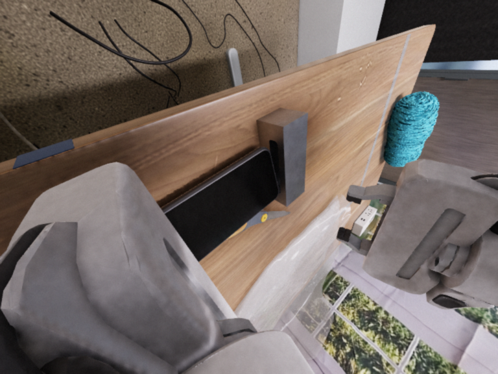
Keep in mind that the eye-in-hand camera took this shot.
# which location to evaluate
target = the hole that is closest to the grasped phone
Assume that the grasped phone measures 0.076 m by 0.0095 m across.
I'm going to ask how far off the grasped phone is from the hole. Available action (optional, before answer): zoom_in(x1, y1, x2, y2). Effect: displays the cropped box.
zoom_in(170, 80, 310, 220)
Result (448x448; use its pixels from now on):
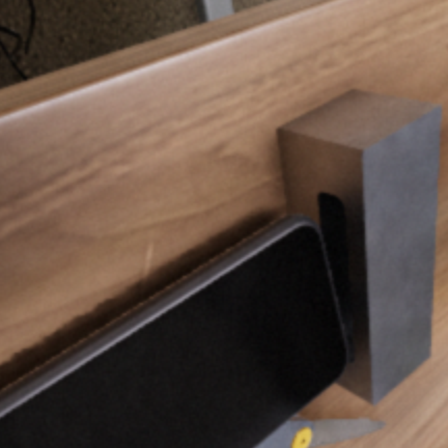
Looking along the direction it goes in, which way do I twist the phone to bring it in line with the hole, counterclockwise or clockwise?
Twist it 9° clockwise.
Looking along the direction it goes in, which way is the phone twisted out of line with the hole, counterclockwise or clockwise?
It's twisted 9° counterclockwise out of line.
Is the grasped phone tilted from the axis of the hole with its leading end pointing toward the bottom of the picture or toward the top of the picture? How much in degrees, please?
0°
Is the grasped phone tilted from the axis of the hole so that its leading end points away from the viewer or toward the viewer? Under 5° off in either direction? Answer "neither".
neither
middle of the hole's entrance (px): (337, 285)
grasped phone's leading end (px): (330, 291)
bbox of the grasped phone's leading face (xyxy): [308, 219, 350, 353]
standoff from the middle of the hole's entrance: 2 mm
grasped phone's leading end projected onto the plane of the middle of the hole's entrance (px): (333, 288)
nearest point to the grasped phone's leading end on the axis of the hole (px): (334, 288)
